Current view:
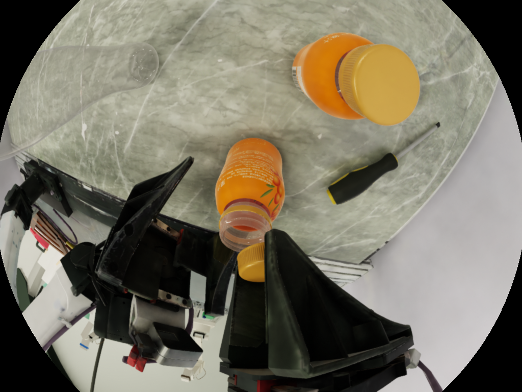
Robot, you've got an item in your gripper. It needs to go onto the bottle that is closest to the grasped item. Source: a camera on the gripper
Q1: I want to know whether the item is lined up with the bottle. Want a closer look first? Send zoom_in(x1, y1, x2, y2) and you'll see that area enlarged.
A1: zoom_in(190, 130, 360, 300)
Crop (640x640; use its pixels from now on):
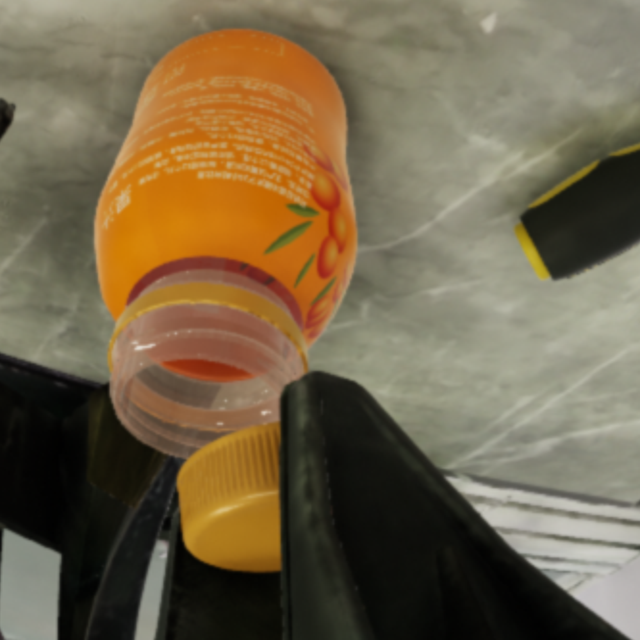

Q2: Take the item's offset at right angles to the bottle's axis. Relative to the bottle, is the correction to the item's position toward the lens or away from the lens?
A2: Toward the lens

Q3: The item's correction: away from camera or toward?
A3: Toward the camera.

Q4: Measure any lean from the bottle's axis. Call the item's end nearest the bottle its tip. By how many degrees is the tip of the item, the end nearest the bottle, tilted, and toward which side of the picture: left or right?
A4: 10.2° to the left

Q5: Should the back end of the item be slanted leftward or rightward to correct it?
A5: It should be slanted leftward.

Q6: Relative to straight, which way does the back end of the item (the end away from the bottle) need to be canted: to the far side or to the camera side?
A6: Camera side
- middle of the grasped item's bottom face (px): [285, 474]
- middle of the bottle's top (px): [201, 413]
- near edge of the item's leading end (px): [298, 418]
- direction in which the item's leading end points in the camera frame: [-0.13, -0.70, 0.70]
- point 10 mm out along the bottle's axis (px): [195, 457]
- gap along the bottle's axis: 9.3 mm
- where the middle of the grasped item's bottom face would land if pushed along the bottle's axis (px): [286, 434]
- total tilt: 11.1 deg
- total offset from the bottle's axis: 17.2 mm
